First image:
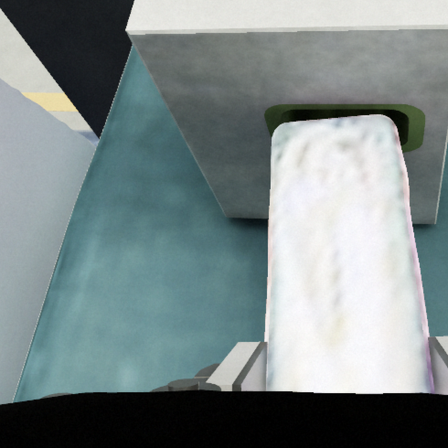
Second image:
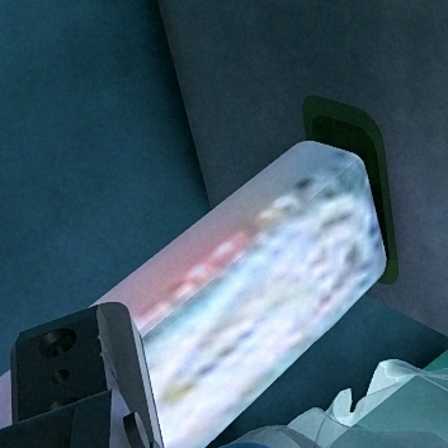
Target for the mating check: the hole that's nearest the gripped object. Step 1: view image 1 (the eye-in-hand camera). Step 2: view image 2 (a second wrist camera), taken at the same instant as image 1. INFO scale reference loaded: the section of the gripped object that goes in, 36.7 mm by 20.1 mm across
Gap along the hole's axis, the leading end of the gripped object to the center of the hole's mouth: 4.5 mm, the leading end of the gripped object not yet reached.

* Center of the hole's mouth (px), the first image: [344, 129]
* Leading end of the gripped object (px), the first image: [335, 131]
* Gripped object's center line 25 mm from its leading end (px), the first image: [339, 206]
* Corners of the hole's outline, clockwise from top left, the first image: [277, 108], [409, 109], [408, 148], [287, 147]
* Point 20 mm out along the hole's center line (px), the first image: [340, 188]
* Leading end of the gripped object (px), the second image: [352, 201]
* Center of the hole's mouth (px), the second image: [350, 193]
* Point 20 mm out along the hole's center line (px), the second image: [287, 233]
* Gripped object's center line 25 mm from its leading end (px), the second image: [277, 267]
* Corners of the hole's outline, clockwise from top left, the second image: [308, 110], [374, 131], [391, 274], [330, 245]
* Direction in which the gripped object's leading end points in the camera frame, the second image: [0.70, -0.61, 0.37]
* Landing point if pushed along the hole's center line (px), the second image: [366, 192]
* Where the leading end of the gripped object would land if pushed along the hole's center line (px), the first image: [336, 118]
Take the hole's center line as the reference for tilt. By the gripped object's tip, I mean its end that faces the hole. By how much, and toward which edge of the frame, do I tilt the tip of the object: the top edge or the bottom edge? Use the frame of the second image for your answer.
8° toward the bottom edge
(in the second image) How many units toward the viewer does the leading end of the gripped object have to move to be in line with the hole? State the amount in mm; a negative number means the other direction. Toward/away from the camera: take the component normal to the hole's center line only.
-5.8
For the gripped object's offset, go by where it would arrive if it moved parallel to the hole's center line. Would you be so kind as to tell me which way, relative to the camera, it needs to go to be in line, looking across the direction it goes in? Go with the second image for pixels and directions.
Away from the camera
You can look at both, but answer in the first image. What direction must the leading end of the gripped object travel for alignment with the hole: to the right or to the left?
Right
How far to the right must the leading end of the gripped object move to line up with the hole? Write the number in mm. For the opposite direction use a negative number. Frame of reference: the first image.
2.8
